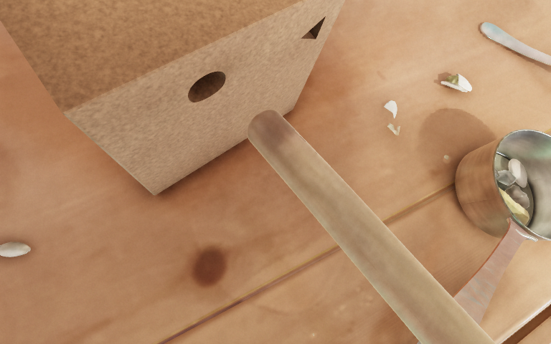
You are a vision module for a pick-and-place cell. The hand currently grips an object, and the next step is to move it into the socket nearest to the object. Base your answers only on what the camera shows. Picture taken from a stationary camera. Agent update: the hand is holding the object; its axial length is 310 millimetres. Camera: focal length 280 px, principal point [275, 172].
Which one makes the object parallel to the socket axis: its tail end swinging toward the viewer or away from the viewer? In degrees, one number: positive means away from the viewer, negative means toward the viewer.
10
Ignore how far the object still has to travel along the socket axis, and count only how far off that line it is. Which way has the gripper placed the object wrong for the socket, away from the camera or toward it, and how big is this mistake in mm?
Toward the camera, 4.4 mm.
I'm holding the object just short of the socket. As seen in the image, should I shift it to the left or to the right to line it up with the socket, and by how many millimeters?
To the left, 6.1 mm
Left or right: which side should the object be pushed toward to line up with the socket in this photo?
left
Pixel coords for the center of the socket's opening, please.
[207, 87]
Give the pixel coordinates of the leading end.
[258, 120]
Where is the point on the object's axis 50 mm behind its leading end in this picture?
[386, 262]
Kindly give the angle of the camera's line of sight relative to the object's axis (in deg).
63 degrees
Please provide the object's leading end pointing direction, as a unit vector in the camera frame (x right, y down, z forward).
[-0.62, -0.72, 0.30]
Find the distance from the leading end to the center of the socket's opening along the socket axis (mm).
19.7 mm
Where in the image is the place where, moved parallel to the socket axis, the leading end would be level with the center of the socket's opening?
[218, 69]
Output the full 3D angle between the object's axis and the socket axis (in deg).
11 degrees
